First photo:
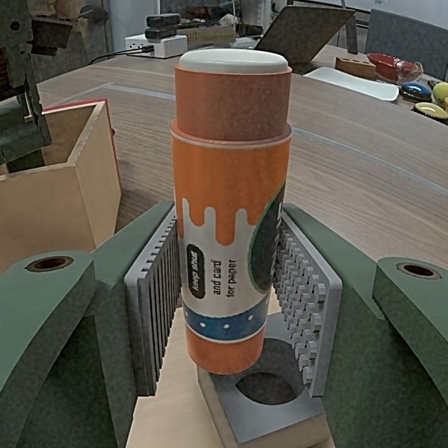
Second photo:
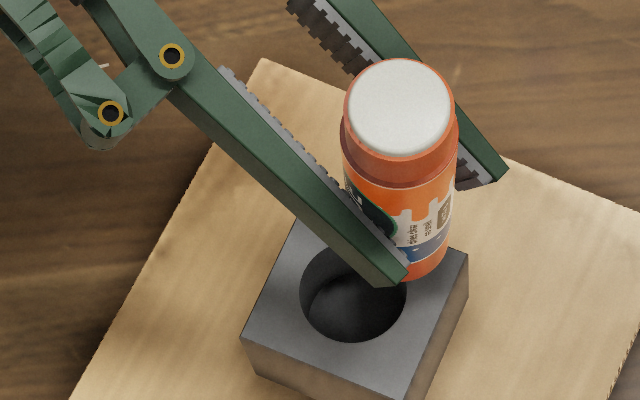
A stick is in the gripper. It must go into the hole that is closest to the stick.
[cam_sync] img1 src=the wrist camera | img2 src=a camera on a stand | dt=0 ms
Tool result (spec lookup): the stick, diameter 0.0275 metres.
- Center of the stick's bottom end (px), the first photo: [224, 343]
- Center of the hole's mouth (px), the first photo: [270, 369]
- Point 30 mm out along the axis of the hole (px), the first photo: [280, 321]
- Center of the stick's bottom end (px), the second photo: [399, 234]
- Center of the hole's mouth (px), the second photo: [352, 291]
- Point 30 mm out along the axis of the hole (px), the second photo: [344, 254]
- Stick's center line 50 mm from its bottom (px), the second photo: [399, 173]
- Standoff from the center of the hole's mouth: 14 mm
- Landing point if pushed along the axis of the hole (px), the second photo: [402, 252]
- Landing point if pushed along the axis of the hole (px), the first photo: [224, 364]

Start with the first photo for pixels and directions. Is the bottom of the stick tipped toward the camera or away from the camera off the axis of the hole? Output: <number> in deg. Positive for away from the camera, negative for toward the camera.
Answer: -3.9

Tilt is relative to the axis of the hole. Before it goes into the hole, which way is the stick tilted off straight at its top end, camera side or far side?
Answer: Far side

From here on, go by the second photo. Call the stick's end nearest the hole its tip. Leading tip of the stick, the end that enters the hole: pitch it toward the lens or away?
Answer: Toward the lens

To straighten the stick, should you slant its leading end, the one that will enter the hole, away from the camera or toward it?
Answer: toward
